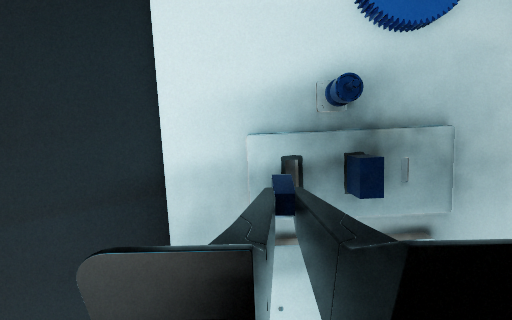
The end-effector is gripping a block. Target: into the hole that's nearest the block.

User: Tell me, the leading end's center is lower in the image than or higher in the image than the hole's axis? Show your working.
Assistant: Leading end at (279, 190), hole at (292, 176)
Gap along the axis ≈ 6.6 mm
Pushed straight in, it lands at (278, 188)
Its miss has a component of 11.4 px down in the image
Scale that way ≈ 1.74 px/mm
Offset = 11.4 / 1.74 = 6.6 mm
Final answer: lower

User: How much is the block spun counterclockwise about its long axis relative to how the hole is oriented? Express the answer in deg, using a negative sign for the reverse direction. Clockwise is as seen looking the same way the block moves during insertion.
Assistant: -2
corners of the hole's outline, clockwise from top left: (285, 160), (298, 159), (299, 193), (286, 193)
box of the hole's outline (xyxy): [285, 159, 299, 193]
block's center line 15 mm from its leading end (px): (282, 198)
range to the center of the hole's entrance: 13.3 cm
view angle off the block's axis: 14 degrees
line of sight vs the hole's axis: 13 degrees
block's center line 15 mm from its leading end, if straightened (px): (282, 198)
